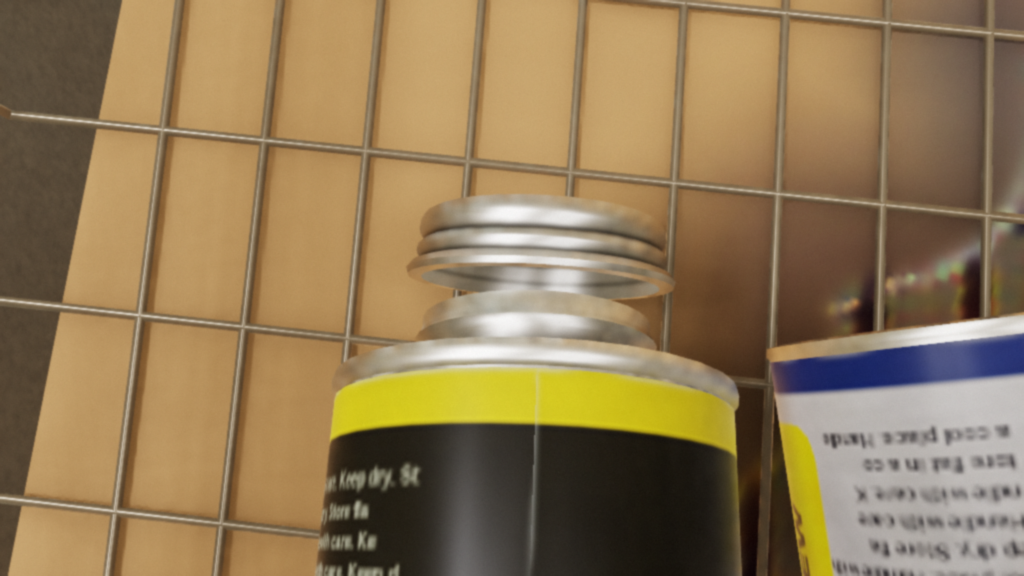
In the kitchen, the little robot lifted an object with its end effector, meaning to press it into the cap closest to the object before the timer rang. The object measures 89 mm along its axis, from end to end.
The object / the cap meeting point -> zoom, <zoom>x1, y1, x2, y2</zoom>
<zoom>280, 66, 790, 576</zoom>
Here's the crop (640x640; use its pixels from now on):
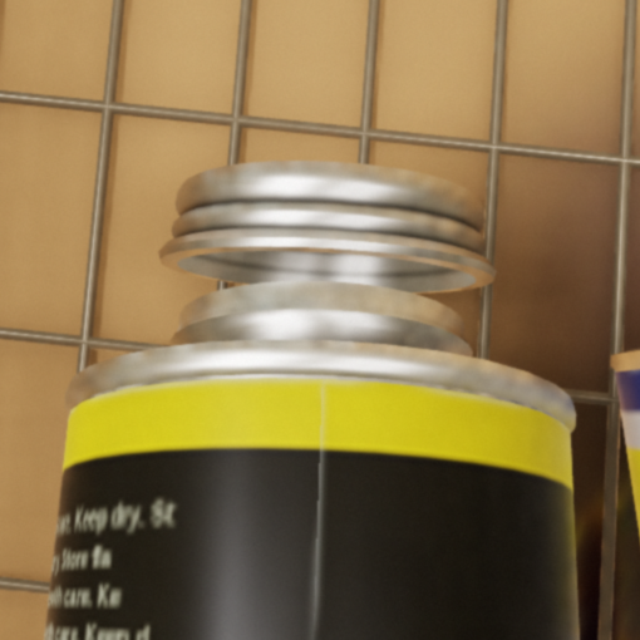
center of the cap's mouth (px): (325, 274)
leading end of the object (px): (321, 326)
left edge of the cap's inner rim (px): (177, 265)
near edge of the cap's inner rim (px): (327, 252)
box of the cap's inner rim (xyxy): [177, 250, 476, 292]
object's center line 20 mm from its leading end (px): (316, 468)
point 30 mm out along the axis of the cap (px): (314, 481)
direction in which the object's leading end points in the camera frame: [0.04, -0.94, 0.33]
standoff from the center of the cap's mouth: 8.1 mm
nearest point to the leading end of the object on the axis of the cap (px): (322, 329)
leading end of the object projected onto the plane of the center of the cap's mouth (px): (324, 269)
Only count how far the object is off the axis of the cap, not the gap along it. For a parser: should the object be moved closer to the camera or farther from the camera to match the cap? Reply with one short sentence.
It should be moved farther from the camera.
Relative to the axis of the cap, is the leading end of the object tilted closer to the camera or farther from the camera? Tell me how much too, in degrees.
12° farther
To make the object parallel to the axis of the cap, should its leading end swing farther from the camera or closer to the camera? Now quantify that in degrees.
12° closer
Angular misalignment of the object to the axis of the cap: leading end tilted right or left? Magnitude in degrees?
1° left
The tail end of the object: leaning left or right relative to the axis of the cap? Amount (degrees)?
1° right
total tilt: 12°
